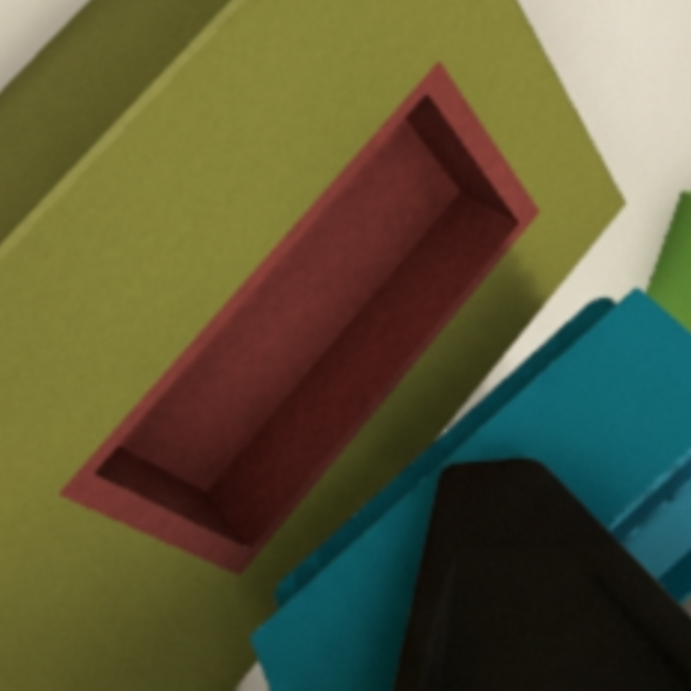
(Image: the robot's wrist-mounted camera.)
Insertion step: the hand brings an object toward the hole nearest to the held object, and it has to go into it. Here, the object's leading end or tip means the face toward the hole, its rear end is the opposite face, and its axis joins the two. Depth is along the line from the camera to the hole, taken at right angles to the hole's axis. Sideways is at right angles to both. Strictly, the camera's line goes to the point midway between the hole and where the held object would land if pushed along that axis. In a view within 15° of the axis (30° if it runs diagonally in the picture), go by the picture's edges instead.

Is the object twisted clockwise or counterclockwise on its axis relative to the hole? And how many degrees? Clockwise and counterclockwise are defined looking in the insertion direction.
1 deg counterclockwise
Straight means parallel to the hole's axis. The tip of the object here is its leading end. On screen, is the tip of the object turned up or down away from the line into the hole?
up
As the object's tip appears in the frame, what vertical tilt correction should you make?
Tip tilted down
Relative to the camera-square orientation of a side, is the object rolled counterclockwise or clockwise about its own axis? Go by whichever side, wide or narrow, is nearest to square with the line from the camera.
counterclockwise
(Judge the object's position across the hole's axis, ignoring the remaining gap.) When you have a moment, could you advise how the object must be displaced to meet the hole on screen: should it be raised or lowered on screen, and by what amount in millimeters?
Raised, 2 mm
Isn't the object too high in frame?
No
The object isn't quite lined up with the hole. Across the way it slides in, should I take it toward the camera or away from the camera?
toward
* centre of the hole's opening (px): (334, 332)
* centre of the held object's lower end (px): (477, 476)
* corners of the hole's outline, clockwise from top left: (427, 92), (519, 223), (250, 549), (93, 473)
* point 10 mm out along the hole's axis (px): (375, 367)
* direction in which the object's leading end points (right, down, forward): [-0.46, -0.51, 0.73]
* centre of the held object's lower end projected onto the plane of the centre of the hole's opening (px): (380, 391)
